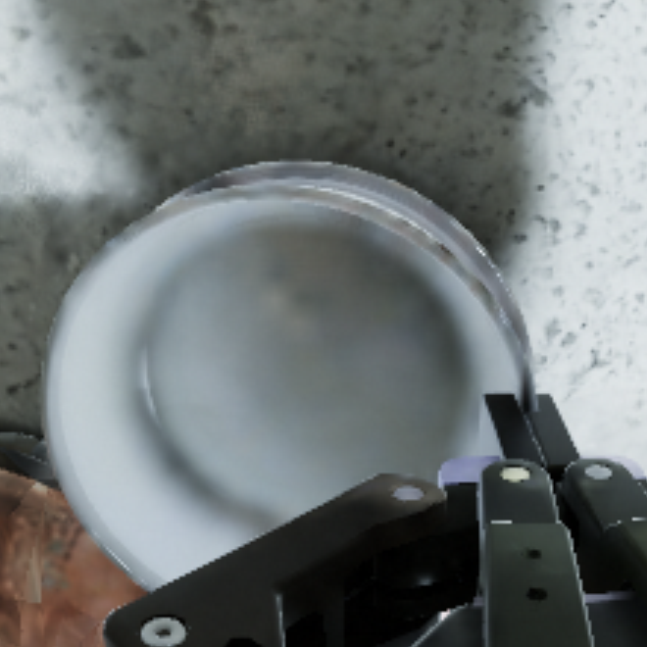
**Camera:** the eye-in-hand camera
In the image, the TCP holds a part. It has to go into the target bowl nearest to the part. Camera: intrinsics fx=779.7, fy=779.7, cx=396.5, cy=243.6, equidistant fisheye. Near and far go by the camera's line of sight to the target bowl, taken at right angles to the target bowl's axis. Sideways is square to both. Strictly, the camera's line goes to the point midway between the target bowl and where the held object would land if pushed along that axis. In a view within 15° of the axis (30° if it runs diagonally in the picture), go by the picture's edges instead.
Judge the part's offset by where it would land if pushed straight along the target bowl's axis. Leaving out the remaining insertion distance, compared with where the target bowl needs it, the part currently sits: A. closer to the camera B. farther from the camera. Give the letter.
A
